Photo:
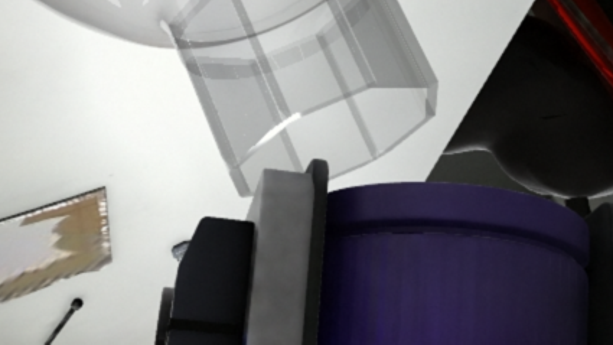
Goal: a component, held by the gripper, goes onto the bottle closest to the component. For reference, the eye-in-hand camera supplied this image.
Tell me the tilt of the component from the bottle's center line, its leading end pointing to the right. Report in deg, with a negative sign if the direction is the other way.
27

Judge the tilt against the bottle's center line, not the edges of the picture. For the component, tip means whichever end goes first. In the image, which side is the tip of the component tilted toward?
Right

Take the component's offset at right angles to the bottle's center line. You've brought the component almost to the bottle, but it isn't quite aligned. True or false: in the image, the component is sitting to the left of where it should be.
False

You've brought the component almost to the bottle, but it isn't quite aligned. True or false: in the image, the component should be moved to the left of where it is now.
True

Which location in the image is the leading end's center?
(441, 224)

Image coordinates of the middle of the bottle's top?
(337, 141)

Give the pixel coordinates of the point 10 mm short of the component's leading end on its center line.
(437, 316)

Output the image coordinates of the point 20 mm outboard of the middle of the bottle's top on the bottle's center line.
(410, 302)

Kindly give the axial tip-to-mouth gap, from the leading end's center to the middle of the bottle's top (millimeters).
13.7

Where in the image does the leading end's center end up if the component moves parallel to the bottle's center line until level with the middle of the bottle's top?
(390, 118)
